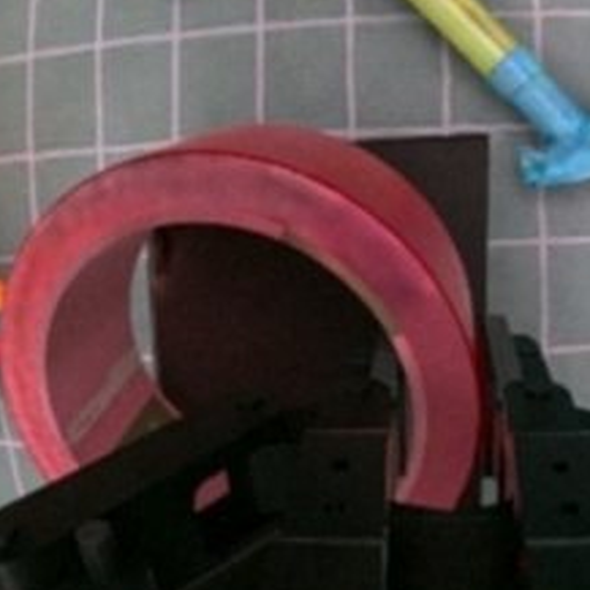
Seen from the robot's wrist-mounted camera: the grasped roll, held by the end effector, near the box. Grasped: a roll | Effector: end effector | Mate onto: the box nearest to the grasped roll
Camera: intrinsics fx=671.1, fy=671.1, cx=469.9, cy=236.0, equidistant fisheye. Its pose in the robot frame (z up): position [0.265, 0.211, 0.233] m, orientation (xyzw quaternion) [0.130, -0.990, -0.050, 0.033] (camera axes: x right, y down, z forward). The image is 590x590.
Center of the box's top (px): (310, 347)
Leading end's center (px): (269, 328)
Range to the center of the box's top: 19.0 cm
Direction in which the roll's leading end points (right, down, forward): [-0.06, -0.28, 0.96]
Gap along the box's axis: 13.3 mm
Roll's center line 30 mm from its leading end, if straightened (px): (237, 362)
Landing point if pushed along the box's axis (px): (280, 317)

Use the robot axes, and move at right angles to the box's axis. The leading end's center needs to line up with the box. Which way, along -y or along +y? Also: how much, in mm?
+y, 6.2 mm

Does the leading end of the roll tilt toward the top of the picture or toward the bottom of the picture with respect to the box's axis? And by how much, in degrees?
Up, 10°

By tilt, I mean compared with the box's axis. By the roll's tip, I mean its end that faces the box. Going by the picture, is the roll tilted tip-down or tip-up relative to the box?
tip-up

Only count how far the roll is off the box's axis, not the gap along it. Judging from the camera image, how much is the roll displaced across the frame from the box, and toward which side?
8.1 mm toward the left

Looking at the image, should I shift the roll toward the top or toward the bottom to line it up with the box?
Shift it toward the bottom of the image.

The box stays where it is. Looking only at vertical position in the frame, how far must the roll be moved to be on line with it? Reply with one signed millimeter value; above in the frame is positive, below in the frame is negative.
-8.7 mm

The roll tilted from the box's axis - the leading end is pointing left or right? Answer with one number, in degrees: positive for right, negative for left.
0

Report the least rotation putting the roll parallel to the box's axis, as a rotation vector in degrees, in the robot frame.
[10, 3, 0]

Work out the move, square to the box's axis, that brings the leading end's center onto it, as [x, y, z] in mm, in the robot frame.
[-10.1, 6.2, 0.0]
